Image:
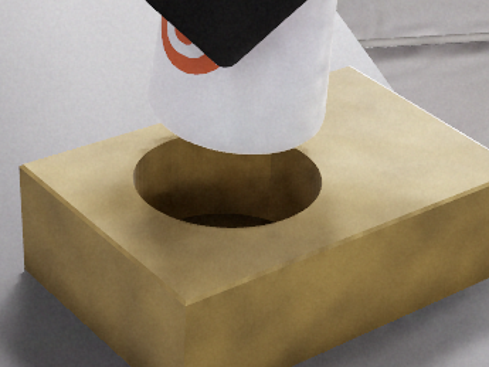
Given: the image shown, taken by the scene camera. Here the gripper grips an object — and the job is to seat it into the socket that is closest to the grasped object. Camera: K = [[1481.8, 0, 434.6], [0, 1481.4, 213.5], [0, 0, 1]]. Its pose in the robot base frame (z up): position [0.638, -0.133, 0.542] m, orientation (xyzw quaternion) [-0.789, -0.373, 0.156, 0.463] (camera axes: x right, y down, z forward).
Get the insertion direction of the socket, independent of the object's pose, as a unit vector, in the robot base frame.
[0.00, 0.00, -1.00]
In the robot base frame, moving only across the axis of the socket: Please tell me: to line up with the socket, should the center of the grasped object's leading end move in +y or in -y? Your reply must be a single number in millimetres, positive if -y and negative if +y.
+8.2
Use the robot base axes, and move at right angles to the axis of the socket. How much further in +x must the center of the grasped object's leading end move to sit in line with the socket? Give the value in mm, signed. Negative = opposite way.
+9.4
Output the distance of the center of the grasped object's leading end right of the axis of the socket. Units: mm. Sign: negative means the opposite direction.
+1.0
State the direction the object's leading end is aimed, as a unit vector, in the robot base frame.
[-0.06, -0.06, -1.00]
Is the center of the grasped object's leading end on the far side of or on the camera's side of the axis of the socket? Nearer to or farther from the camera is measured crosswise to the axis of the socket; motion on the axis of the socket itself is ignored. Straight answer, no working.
far side
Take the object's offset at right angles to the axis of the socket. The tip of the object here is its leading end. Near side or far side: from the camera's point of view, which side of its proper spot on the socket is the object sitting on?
Far side
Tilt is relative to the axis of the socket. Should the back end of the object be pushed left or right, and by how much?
Left, 5°
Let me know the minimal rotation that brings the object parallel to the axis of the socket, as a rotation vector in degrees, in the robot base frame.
[4, -4, 0]
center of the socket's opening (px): (228, 177)
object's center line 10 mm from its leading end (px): (241, 70)
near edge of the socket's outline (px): (226, 227)
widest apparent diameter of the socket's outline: 189 px
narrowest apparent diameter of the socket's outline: 95 px
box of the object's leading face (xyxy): [149, 73, 320, 159]
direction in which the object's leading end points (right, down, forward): [-0.19, 0.83, 0.52]
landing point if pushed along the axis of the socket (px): (234, 146)
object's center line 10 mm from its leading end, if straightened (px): (237, 69)
